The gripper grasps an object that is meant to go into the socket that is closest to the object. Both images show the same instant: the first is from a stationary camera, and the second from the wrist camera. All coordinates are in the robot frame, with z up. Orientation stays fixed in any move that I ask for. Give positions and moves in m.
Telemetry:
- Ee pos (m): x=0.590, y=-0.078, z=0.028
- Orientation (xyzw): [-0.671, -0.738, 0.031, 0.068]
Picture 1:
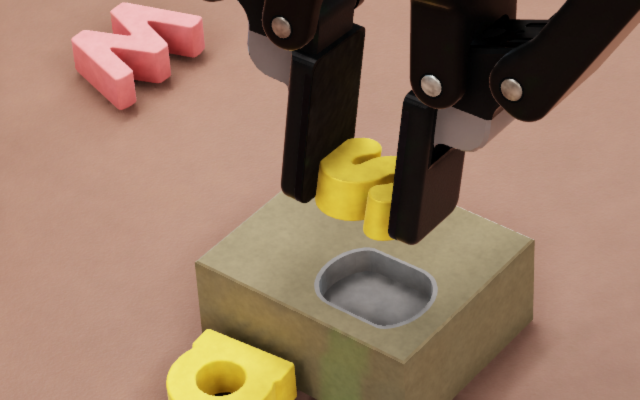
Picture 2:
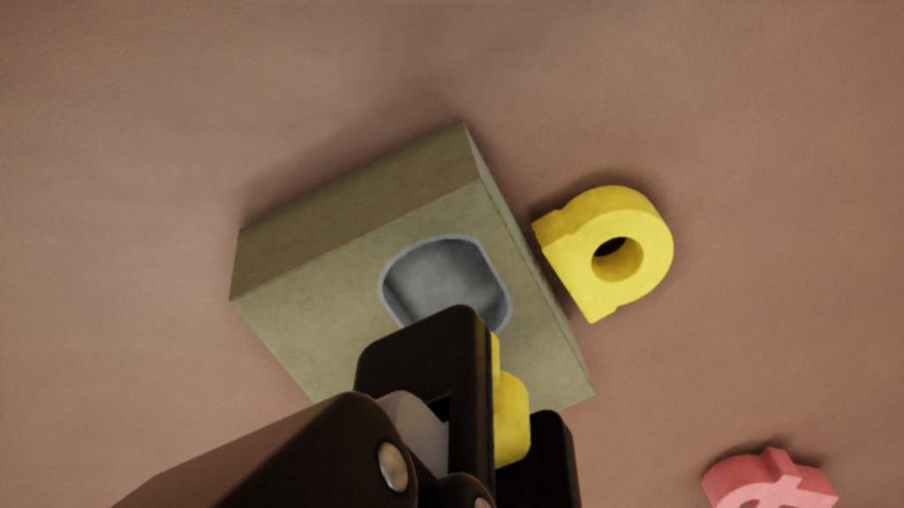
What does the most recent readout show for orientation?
[-0.671, -0.738, 0.031, 0.068]

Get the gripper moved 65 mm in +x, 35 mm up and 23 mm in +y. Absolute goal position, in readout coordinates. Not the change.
x=0.655, y=-0.055, z=0.063

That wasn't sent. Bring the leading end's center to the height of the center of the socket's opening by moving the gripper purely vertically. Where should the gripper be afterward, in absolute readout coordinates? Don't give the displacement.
x=0.590, y=-0.078, z=0.005
